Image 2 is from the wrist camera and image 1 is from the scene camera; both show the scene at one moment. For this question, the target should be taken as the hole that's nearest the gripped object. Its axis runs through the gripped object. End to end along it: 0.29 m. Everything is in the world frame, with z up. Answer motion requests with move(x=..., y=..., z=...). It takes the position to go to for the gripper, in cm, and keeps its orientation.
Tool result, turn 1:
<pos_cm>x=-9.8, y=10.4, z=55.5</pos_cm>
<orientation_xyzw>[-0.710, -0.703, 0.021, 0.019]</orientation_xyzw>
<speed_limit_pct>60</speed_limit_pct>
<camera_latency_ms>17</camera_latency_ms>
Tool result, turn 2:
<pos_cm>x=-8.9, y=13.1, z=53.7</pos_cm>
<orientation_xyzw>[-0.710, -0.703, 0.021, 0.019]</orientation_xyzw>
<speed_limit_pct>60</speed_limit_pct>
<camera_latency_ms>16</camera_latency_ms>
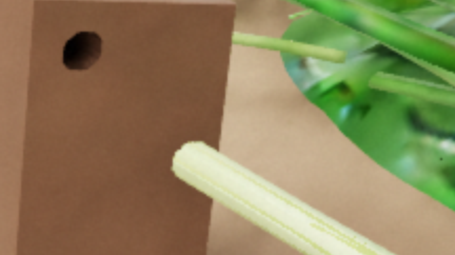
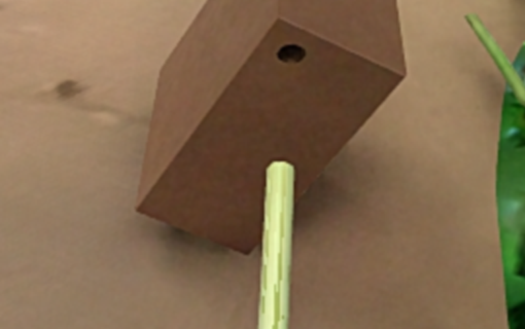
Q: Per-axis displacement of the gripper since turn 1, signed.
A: x=0.9, y=2.7, z=-1.8
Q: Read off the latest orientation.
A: [-0.710, -0.703, 0.021, 0.019]
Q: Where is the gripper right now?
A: x=-8.9, y=13.1, z=53.7
